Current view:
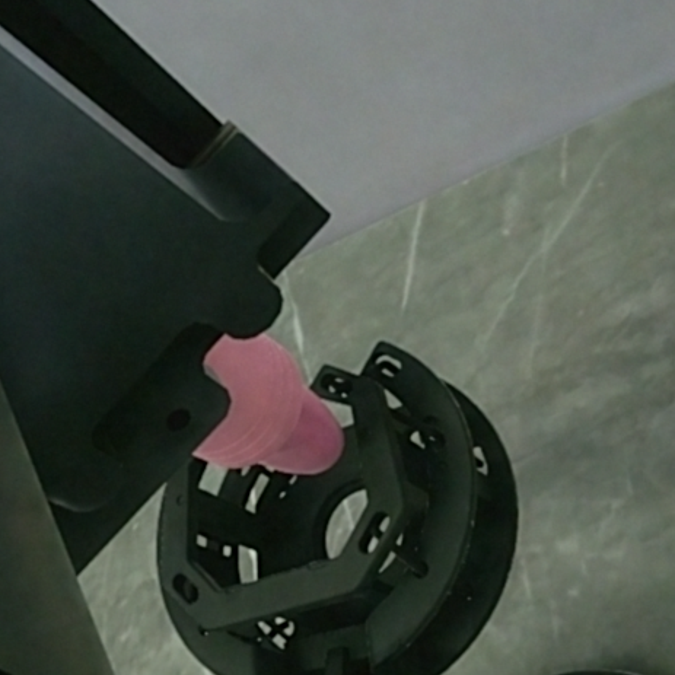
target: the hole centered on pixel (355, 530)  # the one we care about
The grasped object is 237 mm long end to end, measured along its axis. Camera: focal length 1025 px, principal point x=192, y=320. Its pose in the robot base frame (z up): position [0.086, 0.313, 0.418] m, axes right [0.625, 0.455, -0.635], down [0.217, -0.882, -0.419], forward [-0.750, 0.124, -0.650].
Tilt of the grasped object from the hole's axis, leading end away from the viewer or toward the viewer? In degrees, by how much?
7° away
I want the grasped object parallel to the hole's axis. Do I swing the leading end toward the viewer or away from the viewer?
Toward
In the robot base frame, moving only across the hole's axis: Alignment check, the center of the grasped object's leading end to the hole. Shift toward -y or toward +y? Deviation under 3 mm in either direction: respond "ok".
-y
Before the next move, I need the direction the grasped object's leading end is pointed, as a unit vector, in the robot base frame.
[-0.12, 0.03, -0.99]
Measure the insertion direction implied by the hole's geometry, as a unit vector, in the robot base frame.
[0.00, 0.00, -1.00]
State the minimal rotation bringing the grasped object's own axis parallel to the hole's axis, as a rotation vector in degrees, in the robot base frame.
[-2, -7, 0]
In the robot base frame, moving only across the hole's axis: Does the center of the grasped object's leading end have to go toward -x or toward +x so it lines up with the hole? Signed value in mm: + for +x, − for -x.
-12.8
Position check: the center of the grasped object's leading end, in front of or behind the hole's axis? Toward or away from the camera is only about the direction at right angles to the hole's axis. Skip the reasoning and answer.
In front
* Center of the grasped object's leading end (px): x=317, y=444
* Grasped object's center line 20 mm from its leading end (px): x=278, y=422
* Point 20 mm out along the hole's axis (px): x=318, y=511
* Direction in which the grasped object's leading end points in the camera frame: [0.57, 0.36, 0.74]
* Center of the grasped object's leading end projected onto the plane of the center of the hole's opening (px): x=410, y=501
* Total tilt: 7°
